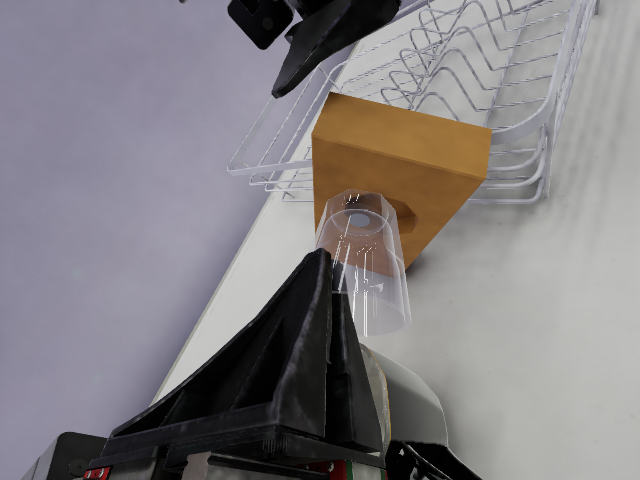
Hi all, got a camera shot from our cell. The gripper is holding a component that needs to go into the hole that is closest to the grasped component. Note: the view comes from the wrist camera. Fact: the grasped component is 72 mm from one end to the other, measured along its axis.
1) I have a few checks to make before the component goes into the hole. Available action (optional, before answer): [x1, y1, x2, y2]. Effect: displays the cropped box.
[200, 90, 440, 330]
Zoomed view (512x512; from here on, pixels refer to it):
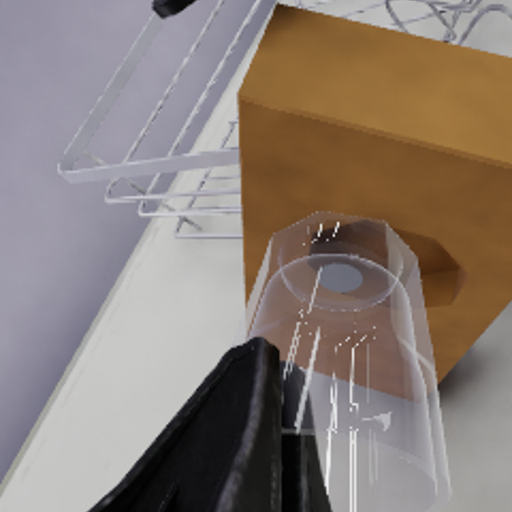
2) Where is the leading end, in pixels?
[339, 263]
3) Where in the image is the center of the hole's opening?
[383, 270]
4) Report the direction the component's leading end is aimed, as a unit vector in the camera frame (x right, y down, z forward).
[0.15, -0.81, 0.56]
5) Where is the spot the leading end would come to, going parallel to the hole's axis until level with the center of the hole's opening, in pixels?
[344, 249]
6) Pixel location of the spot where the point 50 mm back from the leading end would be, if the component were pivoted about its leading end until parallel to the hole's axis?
[293, 411]
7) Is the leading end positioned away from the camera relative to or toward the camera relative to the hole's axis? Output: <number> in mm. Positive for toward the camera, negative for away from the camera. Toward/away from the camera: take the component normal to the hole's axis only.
6
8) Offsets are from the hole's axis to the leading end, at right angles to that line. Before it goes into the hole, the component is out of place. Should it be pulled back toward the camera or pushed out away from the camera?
Pushed out
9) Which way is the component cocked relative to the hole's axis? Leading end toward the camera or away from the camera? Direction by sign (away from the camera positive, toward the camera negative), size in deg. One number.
11.1
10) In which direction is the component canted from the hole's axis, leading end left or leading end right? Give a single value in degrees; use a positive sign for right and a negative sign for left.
-9.1
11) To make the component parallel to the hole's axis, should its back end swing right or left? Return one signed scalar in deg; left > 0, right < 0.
9.1
